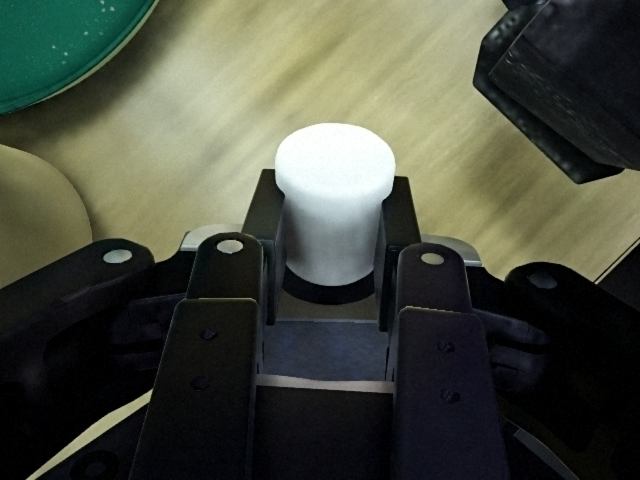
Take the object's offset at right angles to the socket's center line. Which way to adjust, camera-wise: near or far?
Far.
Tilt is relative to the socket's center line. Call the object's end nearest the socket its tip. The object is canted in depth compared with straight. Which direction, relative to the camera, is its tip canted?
Away from the camera
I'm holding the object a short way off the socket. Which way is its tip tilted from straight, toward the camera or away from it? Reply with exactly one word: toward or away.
away
